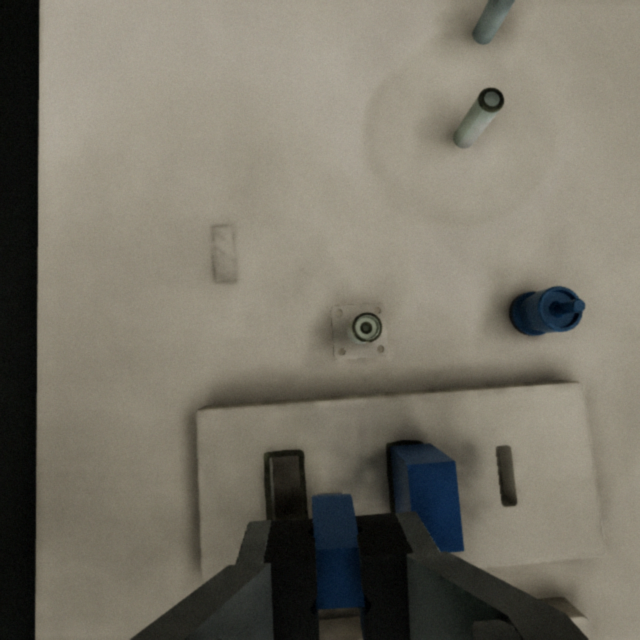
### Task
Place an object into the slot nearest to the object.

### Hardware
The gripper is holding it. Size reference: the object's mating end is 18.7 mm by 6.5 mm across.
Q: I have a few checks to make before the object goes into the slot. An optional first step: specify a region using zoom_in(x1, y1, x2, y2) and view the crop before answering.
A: zoom_in(190, 330, 500, 640)
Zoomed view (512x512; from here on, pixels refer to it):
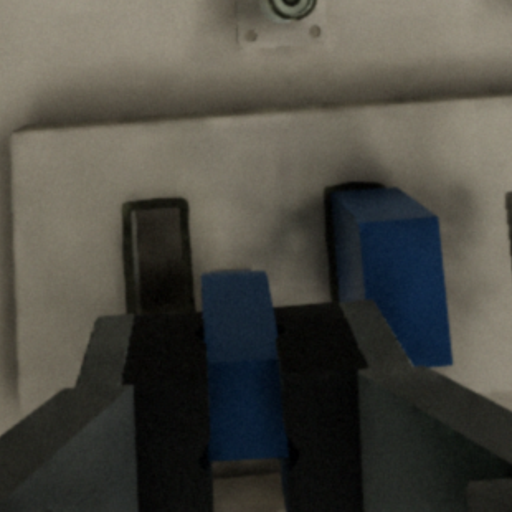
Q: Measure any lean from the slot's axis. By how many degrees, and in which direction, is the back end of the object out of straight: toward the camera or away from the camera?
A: 9°, toward the camera
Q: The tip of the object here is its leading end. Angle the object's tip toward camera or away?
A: toward
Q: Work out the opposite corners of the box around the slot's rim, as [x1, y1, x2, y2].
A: [129, 206, 187, 333]
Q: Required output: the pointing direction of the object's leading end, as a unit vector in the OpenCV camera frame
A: [-0.02, 0.25, 0.97]
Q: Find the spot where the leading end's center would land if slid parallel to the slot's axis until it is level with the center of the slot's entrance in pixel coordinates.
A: [229, 306]
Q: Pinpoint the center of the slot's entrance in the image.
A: [158, 269]
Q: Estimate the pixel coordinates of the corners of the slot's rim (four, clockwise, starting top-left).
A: [129, 210], [179, 206], [187, 329], [136, 333]
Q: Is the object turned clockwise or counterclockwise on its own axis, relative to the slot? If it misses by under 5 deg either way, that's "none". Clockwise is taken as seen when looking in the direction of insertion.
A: none
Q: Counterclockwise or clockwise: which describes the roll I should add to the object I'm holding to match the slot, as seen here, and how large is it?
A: Counterclockwise, 2°.
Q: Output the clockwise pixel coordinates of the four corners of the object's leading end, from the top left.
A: [210, 270], [250, 267], [258, 400], [215, 403]
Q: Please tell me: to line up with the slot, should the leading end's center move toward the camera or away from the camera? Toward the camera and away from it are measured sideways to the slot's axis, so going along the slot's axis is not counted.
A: toward
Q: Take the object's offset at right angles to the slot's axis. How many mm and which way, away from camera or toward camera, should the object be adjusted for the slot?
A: 6.3 mm toward the camera.
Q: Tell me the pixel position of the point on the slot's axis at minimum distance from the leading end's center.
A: [154, 293]
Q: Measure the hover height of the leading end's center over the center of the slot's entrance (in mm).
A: 9.8 mm
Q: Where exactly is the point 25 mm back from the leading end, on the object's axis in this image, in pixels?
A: [245, 403]
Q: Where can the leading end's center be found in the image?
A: [233, 333]
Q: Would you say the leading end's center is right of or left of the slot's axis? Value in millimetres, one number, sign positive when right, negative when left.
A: 12.3
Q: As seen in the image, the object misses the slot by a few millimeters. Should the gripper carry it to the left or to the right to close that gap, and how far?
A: To the left, 12.3 mm
